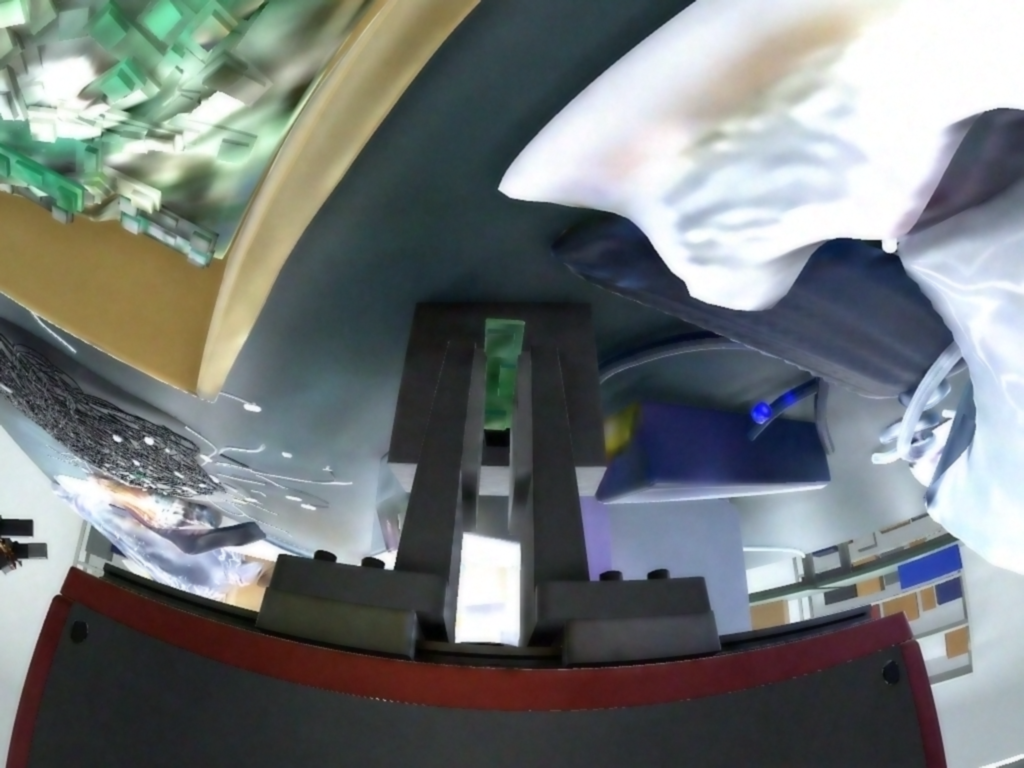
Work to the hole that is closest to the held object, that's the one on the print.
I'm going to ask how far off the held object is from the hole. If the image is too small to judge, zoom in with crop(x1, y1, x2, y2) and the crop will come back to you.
crop(430, 340, 590, 500)
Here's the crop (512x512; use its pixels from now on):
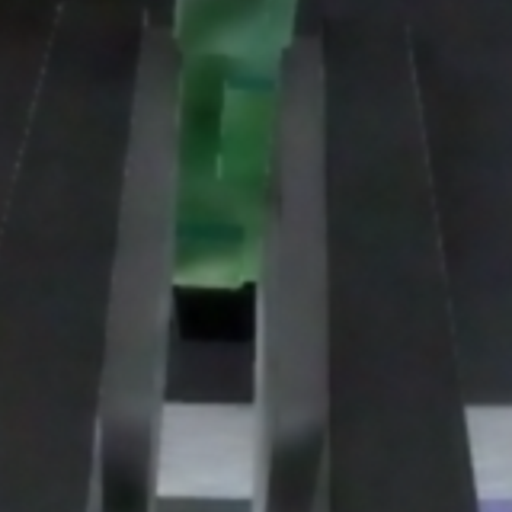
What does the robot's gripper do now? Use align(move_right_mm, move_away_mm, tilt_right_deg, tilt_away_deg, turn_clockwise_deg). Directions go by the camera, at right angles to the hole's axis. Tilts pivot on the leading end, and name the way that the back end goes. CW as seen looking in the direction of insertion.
align(0.5, 3.3, -6, -8, 0)
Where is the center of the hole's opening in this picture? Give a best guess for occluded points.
(223, 317)
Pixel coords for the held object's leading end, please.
(214, 281)
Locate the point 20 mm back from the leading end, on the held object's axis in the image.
(225, 135)
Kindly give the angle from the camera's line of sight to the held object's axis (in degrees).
36
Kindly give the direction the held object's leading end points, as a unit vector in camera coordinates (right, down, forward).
[-0.07, 0.66, 0.75]
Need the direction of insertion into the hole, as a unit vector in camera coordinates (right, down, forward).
[0.02, 0.54, 0.84]
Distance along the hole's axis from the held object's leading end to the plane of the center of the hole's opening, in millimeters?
14 mm
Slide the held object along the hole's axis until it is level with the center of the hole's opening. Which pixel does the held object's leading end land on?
(220, 347)
